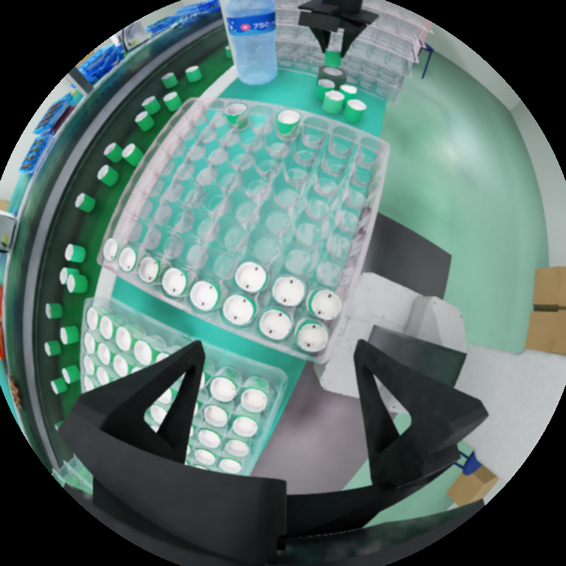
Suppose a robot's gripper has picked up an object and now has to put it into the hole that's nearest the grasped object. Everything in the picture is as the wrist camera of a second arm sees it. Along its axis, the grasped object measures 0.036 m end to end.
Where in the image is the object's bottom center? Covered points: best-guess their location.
[332, 66]
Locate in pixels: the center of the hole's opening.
[333, 71]
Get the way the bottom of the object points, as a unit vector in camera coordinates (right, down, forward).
[0.04, 0.29, 0.96]
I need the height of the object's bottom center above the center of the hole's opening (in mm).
8
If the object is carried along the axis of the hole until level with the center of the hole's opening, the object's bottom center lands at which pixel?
[331, 69]
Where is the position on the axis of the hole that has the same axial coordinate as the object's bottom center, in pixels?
[333, 68]
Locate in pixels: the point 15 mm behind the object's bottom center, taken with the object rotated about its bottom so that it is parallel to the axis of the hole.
[333, 60]
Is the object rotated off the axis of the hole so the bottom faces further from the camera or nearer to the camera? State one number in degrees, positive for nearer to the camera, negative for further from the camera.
+13
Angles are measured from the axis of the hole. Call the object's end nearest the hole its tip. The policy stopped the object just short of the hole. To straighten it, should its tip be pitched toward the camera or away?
Its tip should be pitched away from the camera.
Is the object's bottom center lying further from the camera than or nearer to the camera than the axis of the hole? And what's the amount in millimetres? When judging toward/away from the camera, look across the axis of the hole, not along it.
Can't tell exactly from this view: probably between 4 mm nearer and 16 mm further. I'd look again from closer, or from another side.
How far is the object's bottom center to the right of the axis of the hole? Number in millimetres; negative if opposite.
-3
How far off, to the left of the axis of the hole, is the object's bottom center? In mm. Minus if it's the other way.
+3
